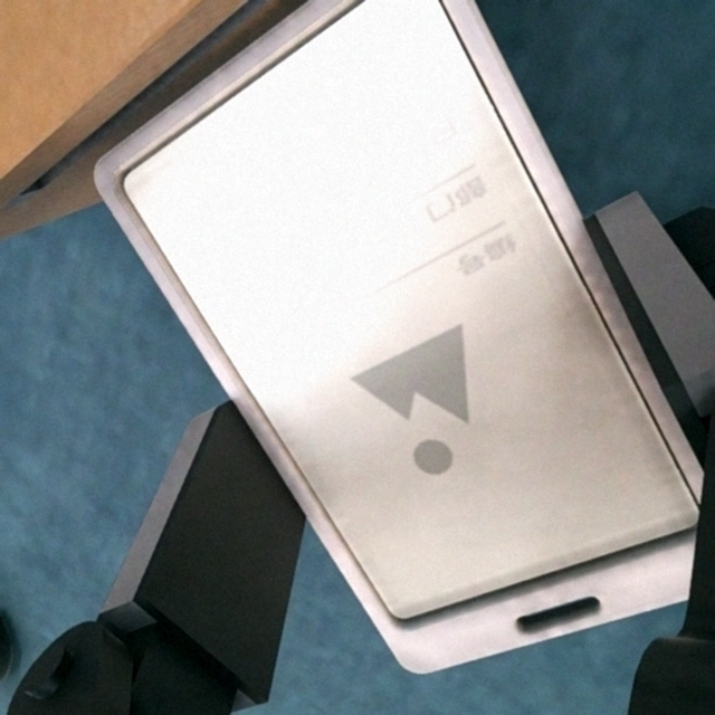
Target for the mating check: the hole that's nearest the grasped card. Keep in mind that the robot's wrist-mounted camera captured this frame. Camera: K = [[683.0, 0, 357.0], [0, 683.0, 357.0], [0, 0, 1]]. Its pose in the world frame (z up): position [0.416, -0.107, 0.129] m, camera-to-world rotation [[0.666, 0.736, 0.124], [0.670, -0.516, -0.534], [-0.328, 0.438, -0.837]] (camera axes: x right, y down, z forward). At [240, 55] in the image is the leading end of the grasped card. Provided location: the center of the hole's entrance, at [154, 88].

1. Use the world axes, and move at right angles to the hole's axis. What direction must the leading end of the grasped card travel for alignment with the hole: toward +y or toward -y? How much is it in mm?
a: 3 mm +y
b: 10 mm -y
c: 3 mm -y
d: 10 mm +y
b
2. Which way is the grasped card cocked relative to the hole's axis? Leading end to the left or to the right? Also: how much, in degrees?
right, 1°
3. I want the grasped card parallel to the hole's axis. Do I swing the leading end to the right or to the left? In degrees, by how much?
left, 1°
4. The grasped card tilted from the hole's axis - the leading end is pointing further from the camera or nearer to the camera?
further
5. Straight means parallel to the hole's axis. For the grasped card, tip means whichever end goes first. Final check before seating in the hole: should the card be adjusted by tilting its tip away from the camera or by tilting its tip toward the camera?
It should be adjusted by tilting its tip 3° toward the camera.
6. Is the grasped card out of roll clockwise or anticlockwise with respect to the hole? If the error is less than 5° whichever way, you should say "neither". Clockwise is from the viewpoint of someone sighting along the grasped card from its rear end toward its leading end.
clockwise
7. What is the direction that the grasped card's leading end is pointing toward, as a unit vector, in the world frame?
[-0.98, 0.19, -0.06]
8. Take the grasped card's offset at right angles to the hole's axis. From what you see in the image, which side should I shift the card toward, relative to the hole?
The left
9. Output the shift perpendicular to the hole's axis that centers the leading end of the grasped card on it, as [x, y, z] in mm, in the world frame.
[-2.2, -10.1, 5.3]
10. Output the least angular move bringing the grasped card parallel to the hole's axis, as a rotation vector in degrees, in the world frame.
[1, 3, -1]
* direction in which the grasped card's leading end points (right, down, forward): [-0.50, -0.85, -0.18]
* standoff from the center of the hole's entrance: 2 mm
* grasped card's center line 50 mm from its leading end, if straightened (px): [431, 376]
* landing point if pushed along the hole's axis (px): [231, 39]
